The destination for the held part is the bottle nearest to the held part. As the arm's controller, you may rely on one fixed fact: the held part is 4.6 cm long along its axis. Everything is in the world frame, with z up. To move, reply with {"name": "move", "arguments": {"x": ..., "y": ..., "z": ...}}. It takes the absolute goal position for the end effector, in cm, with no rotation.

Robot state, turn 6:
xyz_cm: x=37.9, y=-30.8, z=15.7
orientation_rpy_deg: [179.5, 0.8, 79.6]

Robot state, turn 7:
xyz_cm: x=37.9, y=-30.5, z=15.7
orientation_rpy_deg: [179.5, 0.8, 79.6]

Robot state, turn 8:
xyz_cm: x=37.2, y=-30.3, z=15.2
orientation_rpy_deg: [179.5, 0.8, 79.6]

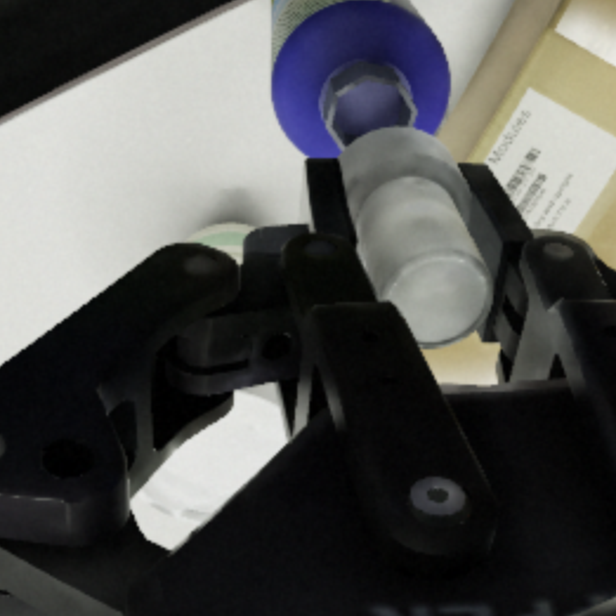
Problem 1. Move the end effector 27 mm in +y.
{"name": "move", "arguments": {"x": 37.2, "y": -27.6, "z": 15.2}}
